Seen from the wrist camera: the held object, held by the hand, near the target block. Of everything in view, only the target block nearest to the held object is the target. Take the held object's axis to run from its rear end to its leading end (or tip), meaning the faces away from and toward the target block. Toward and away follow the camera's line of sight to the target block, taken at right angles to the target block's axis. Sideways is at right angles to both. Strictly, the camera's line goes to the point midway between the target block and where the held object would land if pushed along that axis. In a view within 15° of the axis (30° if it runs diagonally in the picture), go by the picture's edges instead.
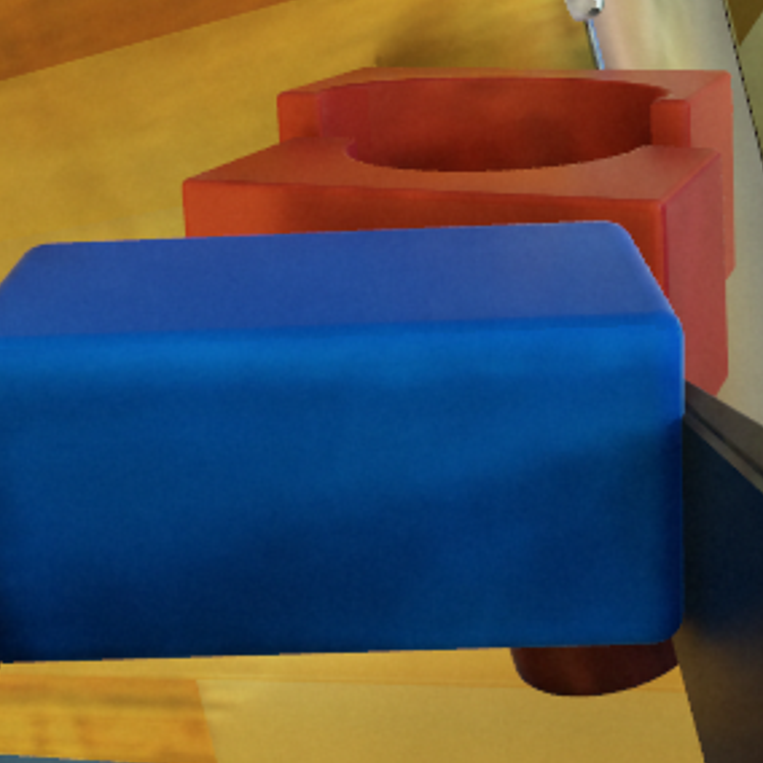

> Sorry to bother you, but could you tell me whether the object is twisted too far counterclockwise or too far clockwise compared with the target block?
Clockwise
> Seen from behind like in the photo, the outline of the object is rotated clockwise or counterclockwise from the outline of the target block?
clockwise
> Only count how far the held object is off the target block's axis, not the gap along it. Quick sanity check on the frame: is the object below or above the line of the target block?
Above
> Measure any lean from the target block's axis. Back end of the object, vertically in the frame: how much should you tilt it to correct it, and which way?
18°, up
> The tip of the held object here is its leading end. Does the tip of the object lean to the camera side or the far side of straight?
It leans to the far side, by 19°.
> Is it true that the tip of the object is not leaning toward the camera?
Yes
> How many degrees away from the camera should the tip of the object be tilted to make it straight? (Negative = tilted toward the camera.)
-19°
